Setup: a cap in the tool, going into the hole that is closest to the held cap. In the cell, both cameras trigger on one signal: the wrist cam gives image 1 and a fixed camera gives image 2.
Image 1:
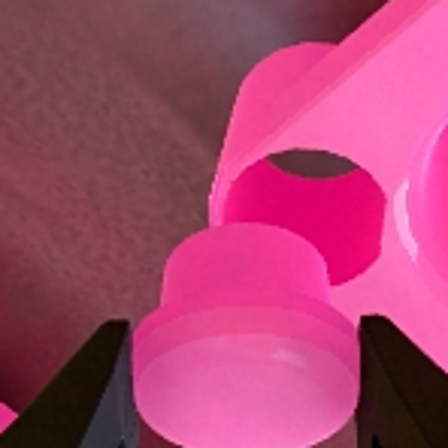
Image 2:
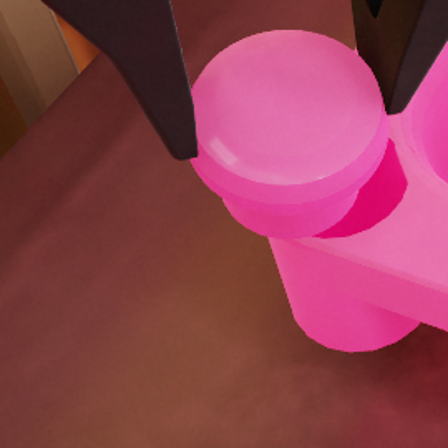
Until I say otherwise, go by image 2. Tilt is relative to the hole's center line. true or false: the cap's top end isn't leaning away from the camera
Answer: true
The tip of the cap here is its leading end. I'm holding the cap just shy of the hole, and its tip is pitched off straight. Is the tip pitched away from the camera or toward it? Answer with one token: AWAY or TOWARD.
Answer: AWAY
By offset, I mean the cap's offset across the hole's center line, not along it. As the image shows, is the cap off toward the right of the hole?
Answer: No
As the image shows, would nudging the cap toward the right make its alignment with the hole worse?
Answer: No
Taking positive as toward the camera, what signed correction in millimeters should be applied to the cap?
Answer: -4.4 mm
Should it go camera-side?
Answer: No.
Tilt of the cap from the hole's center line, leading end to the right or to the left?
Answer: Left
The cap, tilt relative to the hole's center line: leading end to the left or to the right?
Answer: Left
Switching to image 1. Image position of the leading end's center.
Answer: [245, 279]
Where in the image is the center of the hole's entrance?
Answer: [306, 222]
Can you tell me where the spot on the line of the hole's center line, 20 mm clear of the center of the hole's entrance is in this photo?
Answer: [297, 311]
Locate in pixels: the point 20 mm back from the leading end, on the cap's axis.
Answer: [246, 401]
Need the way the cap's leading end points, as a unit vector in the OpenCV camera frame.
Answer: [-0.02, -0.61, 0.79]
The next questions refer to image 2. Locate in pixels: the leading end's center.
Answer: [290, 176]
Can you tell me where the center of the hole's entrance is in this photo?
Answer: [338, 180]
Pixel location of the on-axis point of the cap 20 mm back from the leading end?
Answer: [286, 103]
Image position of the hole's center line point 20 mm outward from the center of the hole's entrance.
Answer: [319, 97]
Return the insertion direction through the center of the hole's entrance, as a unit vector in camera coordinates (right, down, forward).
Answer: [0.09, 0.71, 0.70]
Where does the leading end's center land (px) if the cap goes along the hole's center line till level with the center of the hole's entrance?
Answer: [300, 212]
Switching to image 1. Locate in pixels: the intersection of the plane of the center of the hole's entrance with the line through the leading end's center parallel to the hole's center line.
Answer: [252, 242]
